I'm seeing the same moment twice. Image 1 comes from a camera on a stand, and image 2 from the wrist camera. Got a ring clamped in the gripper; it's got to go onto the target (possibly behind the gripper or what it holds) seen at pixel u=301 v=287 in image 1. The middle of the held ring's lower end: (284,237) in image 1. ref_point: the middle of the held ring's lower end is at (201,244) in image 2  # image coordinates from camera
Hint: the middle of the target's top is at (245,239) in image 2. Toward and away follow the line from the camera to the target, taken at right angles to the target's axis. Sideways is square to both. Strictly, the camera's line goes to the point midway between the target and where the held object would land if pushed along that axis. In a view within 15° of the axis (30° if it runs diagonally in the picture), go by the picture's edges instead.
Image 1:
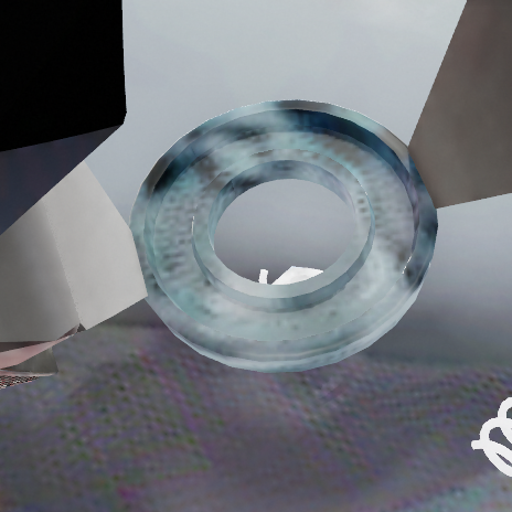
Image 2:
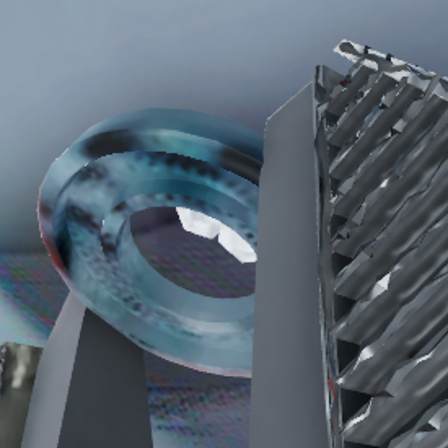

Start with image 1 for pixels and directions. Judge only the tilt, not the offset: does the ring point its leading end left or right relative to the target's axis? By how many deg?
6° right
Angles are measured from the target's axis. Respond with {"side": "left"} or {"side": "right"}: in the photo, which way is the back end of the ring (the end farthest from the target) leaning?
{"side": "left"}
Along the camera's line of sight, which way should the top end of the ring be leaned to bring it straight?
Away from the camera
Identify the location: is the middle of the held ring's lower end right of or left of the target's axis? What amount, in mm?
3 mm left
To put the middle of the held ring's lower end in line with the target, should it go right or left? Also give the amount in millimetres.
3 mm right
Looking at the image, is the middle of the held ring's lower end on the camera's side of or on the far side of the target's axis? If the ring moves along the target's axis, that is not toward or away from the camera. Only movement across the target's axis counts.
far side
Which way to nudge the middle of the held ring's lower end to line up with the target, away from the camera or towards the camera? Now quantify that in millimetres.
4 mm towards
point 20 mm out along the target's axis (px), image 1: (303,198)
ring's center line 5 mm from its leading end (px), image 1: (281,219)
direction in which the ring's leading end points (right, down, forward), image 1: [0.06, 0.45, 0.89]
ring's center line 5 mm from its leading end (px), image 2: (189,268)
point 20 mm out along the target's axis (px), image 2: (200,315)
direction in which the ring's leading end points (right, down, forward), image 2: [0.34, -0.66, 0.67]
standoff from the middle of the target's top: 7 mm
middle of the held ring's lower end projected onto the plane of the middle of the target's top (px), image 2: (217,220)
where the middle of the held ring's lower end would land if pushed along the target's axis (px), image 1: (285,266)
